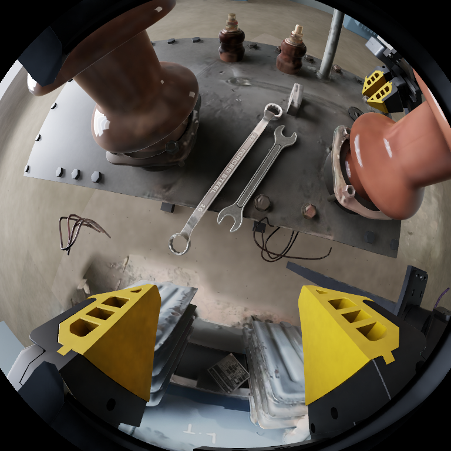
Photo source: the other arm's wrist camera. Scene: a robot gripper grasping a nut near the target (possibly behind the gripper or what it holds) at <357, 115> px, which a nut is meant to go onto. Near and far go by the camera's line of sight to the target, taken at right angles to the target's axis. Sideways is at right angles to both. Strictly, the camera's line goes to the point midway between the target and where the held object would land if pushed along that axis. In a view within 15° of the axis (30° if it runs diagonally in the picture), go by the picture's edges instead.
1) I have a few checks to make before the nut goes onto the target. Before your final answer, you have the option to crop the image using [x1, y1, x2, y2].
[300, 60, 400, 160]
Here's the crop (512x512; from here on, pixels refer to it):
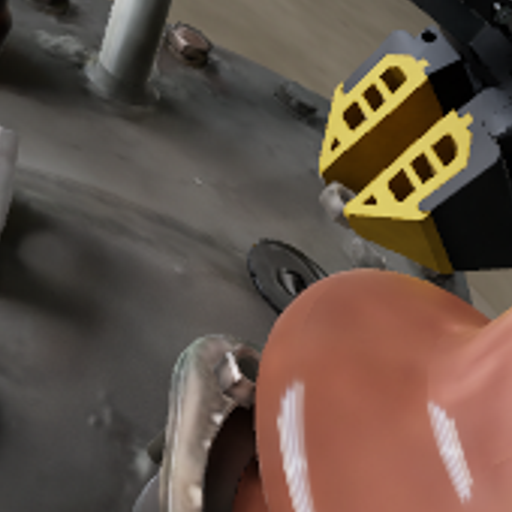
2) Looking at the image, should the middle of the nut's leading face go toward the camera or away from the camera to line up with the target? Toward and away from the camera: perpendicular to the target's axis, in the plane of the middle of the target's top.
Toward
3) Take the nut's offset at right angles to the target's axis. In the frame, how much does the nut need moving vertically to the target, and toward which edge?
8.5 mm, toward the bottom edge
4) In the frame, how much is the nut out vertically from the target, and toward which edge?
8.5 mm, toward the top edge
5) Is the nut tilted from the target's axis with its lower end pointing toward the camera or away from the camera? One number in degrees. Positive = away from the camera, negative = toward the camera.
-3
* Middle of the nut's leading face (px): x=336, y=210
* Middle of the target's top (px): x=296, y=284
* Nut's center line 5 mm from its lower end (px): x=344, y=203
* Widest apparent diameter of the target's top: 118 px
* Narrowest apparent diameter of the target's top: 59 px
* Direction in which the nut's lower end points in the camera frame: [-0.07, 0.04, 1.00]
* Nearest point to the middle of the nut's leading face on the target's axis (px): x=341, y=240
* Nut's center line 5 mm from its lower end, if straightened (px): x=343, y=202
